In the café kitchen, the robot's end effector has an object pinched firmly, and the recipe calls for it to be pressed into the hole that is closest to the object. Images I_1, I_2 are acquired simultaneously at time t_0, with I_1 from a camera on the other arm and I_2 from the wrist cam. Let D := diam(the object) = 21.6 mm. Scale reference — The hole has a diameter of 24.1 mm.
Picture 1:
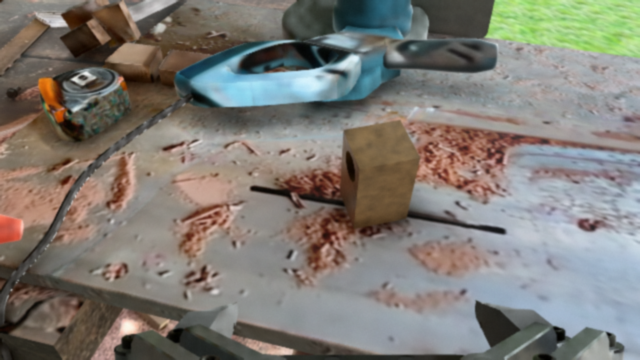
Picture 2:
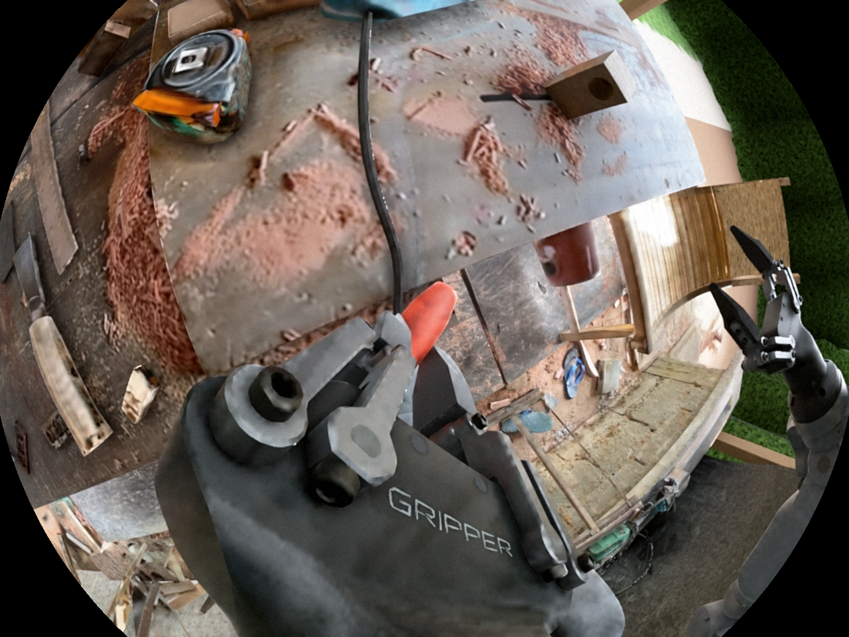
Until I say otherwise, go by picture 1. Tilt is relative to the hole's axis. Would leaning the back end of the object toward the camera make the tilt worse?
Yes
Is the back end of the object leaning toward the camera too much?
Yes
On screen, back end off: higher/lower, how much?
Higher, 14°
